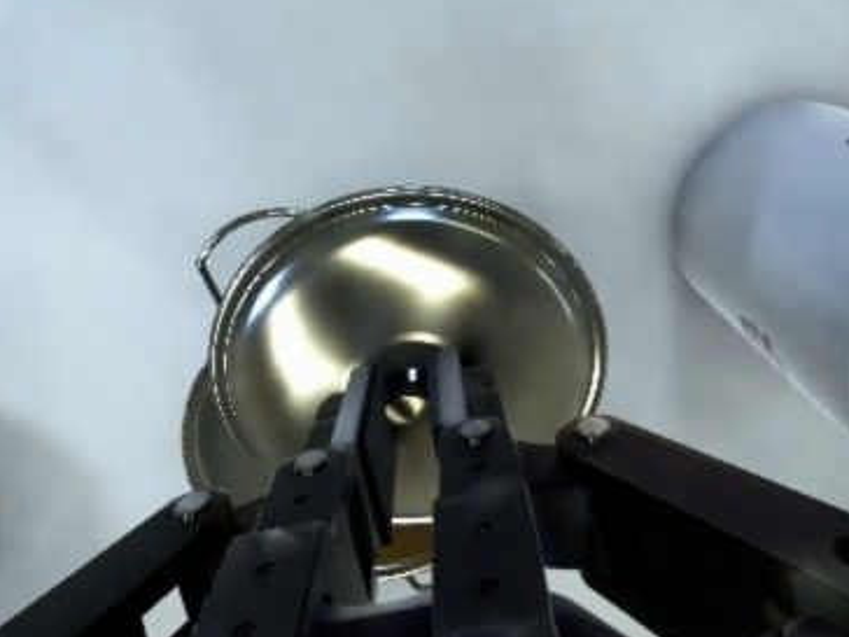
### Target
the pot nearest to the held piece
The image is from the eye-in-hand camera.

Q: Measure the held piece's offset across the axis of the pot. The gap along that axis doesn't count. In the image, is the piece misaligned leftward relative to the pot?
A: No
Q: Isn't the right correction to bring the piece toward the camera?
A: No
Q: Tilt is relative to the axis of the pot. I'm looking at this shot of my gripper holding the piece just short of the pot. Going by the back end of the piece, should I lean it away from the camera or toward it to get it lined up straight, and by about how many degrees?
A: Toward the camera, 2°
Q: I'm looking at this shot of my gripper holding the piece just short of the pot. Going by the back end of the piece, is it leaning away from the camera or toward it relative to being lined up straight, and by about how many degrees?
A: Away from the camera, 2°
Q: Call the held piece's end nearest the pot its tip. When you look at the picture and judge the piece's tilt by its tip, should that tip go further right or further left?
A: The tip should go further left.
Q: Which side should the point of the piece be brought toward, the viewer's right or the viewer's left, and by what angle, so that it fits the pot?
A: The viewer's left, 3°
